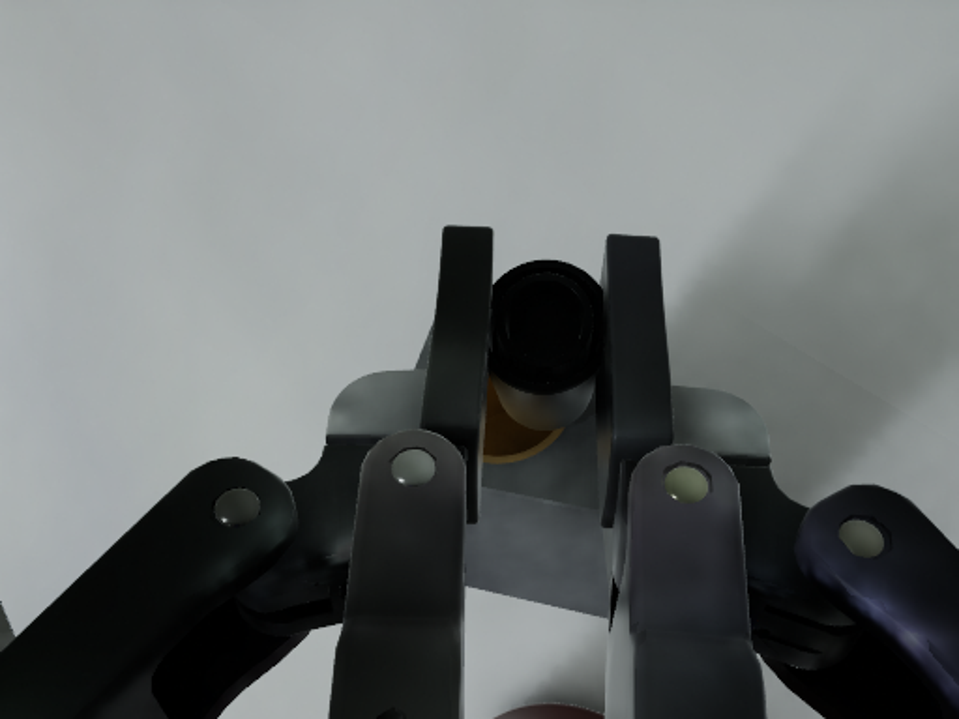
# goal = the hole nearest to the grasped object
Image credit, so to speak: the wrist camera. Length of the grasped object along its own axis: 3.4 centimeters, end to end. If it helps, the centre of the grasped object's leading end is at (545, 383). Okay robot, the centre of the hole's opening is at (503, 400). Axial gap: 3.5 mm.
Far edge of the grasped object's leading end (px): (536, 336)
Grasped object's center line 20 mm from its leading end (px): (545, 348)
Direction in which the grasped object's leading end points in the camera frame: [0.06, 0.29, 0.96]
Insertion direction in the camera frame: [0.14, 0.59, 0.80]
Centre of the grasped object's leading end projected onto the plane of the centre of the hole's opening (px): (547, 394)
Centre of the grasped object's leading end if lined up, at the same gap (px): (500, 388)

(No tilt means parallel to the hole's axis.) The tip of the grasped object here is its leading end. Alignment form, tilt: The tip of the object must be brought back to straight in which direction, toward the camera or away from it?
The tip must be brought back 20° toward the camera.

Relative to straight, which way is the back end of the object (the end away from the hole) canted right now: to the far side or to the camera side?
Camera side

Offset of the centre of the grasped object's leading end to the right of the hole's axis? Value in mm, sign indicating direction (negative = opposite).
7.5

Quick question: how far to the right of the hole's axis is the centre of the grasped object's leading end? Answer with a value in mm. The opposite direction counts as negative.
7.5

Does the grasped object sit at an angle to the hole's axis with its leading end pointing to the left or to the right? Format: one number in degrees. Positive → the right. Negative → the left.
-2

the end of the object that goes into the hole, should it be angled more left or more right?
right
